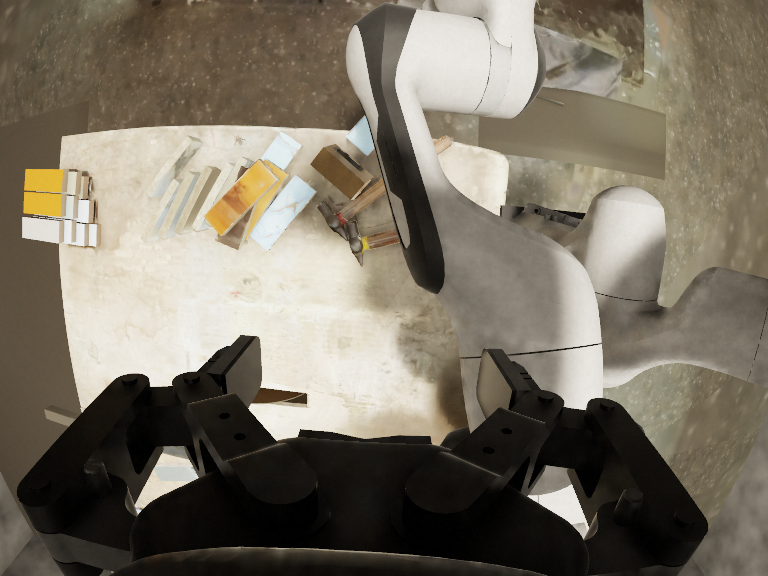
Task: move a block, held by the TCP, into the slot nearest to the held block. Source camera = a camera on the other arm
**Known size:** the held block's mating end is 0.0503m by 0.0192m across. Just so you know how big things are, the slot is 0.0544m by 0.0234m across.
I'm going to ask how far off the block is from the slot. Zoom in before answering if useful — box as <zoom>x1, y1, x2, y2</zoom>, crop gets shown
<zoom>290, 110, 390, 210</zoom>
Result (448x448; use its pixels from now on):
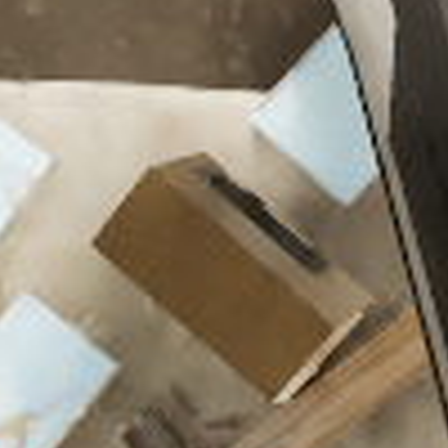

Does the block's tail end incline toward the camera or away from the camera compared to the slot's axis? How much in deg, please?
toward, 1.2°

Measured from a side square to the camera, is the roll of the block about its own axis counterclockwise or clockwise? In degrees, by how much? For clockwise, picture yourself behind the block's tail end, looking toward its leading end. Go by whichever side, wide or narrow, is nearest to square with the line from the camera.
clockwise, 6.8°

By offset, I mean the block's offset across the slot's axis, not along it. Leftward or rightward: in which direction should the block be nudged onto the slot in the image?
Rightward

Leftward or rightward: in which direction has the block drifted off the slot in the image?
Leftward

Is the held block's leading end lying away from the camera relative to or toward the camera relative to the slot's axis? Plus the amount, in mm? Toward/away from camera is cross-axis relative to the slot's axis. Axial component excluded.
Can't tell exactly from this view: somewhere between 36.0 mm toward and 10.0 mm toward. A closer look or another angle would help.

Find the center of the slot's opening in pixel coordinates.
(262, 218)

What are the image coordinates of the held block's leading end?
(301, 159)

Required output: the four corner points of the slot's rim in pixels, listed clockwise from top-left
(201, 177), (220, 171), (320, 258), (305, 267)

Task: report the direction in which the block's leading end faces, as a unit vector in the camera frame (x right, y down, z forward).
[-0.67, 0.59, 0.45]

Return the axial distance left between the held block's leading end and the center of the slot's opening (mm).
32.4 mm

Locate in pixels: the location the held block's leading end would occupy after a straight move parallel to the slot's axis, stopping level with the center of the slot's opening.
(249, 221)
